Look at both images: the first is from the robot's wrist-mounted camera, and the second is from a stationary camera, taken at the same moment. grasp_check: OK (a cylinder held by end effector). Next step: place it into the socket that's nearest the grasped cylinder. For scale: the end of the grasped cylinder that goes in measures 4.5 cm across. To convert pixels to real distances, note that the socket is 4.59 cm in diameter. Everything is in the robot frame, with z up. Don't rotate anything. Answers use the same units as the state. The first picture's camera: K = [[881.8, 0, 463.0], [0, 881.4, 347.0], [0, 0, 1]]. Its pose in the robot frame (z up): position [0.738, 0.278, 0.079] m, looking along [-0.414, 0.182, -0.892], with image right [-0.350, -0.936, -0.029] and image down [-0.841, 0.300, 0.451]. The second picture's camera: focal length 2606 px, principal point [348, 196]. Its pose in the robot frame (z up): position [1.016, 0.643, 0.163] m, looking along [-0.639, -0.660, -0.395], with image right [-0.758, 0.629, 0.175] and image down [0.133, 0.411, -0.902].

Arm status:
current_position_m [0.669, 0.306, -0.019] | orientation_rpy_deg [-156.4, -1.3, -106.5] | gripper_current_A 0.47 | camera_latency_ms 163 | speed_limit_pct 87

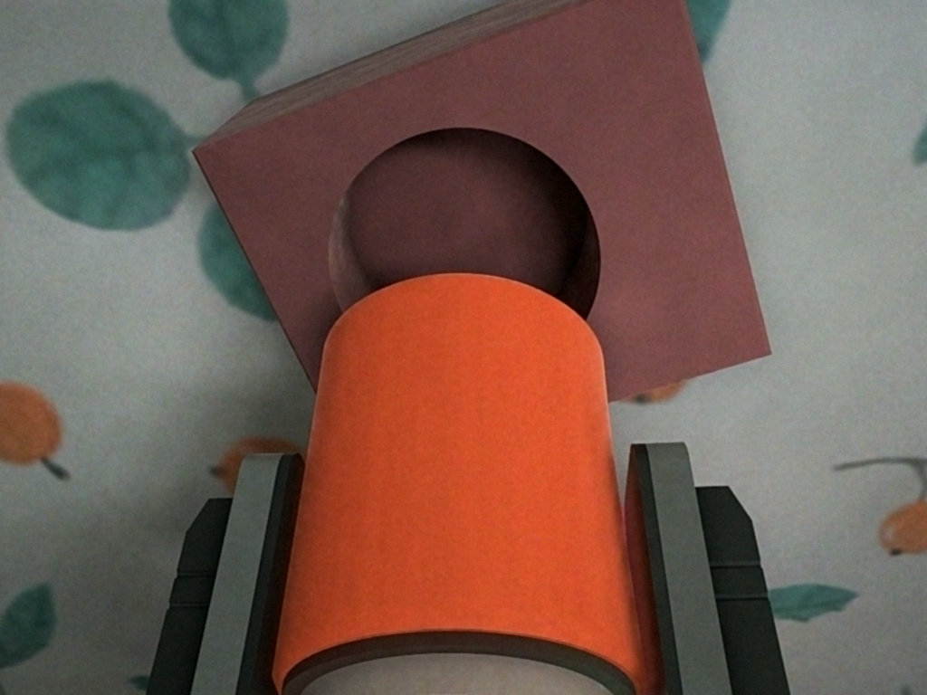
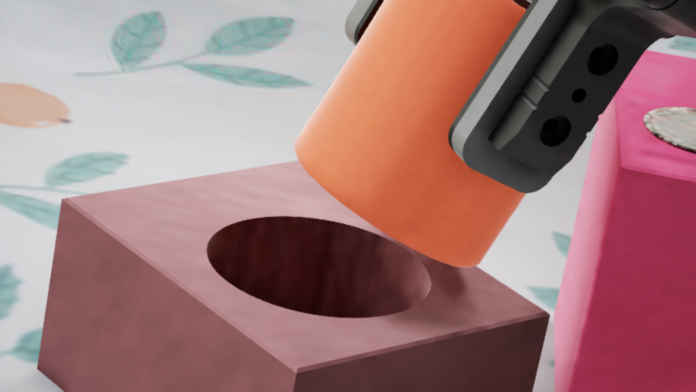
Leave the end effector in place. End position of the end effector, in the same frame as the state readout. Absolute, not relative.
[0.669, 0.306, -0.019]
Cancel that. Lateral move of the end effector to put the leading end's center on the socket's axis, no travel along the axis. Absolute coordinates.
[0.680, 0.302, -0.019]
